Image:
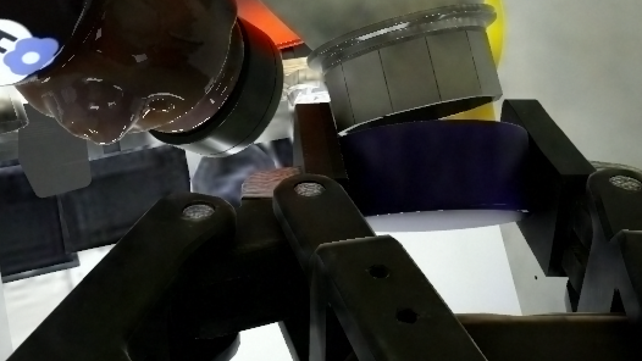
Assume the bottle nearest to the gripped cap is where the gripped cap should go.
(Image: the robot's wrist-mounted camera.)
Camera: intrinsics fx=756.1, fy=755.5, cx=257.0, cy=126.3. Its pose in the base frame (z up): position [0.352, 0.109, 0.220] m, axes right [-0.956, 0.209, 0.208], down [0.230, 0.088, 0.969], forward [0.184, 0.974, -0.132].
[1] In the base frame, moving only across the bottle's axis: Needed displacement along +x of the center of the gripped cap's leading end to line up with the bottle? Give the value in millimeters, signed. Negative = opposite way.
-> -0.2
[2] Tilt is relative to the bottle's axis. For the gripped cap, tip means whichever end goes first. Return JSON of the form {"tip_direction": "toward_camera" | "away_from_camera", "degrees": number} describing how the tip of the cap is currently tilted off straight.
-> {"tip_direction": "away_from_camera", "degrees": 8}
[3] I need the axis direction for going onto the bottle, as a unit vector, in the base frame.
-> [0.00, 0.00, -1.00]
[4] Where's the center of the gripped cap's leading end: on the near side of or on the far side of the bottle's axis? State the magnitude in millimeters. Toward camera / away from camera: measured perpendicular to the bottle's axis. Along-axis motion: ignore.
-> Hard to tell from this view: somewhere between 5.0 mm to the near side and 6.0 mm to the far side. I'd look again from closer, or from another side.
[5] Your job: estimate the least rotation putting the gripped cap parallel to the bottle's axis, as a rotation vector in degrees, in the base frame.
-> [-8, -9, 0]
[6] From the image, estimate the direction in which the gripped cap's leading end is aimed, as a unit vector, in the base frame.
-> [-0.16, 0.14, -0.98]
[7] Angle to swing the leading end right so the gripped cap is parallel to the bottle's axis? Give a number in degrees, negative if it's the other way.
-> -9
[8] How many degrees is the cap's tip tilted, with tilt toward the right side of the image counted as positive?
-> 9°
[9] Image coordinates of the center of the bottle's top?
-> [418, 116]
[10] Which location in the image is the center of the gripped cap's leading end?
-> [423, 141]
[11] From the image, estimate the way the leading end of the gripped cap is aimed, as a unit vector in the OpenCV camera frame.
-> [-0.02, -0.97, 0.24]
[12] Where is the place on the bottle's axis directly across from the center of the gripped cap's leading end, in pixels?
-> [424, 141]
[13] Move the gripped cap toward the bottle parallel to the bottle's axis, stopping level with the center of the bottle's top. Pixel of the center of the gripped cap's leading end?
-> [417, 115]
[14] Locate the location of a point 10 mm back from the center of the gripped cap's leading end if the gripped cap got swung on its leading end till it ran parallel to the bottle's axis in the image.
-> [435, 188]
